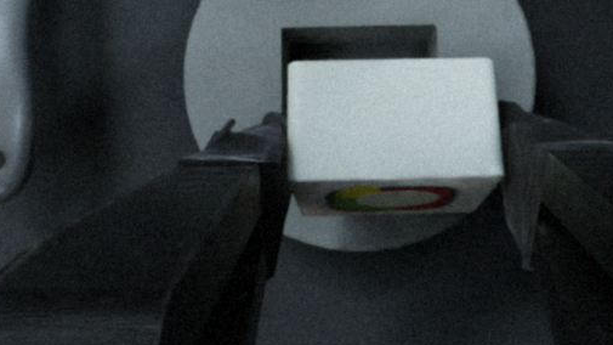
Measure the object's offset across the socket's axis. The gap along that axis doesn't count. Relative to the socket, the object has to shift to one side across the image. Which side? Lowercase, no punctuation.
left

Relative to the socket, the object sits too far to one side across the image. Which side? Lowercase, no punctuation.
right

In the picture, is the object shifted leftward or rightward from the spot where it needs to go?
It's shifted rightward.

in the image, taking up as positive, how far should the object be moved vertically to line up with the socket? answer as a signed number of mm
+23.6 mm

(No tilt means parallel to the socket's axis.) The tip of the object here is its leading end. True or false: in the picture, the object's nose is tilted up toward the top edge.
False

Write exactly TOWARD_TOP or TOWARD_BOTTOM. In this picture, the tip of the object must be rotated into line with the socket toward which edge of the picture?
TOWARD_TOP
